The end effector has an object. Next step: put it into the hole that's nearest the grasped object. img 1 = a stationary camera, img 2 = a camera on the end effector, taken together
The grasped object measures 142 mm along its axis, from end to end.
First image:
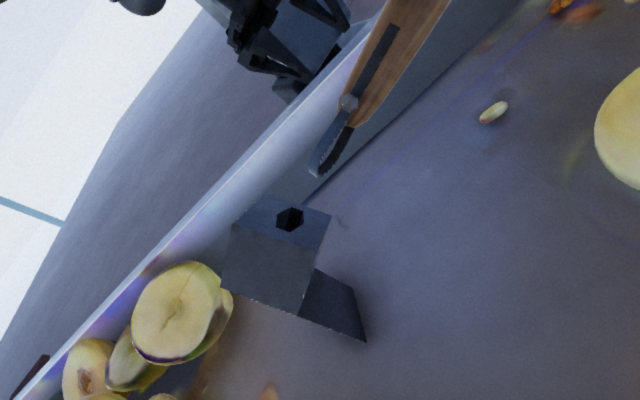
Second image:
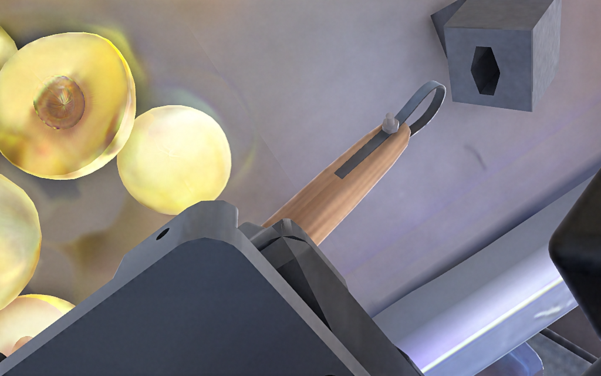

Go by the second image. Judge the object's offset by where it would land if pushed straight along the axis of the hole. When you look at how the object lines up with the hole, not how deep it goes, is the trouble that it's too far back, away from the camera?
No
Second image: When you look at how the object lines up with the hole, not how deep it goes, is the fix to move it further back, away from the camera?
Yes
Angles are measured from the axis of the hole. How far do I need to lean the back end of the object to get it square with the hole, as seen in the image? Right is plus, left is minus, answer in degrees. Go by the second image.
7°
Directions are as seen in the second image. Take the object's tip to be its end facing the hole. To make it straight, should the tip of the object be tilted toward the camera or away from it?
The tip should be tilted 14° away from the camera.
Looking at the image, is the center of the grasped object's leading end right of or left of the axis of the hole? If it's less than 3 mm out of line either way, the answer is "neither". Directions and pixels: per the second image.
Left
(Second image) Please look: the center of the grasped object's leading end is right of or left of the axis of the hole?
Left
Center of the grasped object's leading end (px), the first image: [314, 175]
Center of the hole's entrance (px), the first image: [290, 218]
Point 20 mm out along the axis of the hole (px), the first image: [301, 178]
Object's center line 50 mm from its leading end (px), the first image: [385, 55]
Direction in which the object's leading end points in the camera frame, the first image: [-0.50, 0.82, 0.28]
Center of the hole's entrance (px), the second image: [485, 71]
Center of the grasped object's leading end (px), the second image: [442, 89]
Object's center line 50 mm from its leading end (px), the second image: [355, 172]
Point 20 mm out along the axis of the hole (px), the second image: [464, 98]
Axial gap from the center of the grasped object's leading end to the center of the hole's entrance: 25.7 mm
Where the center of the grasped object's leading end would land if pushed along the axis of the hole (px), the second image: [469, 54]
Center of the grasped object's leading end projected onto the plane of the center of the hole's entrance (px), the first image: [299, 230]
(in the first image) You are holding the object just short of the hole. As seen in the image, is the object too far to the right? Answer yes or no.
Yes
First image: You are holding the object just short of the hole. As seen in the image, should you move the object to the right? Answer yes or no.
No
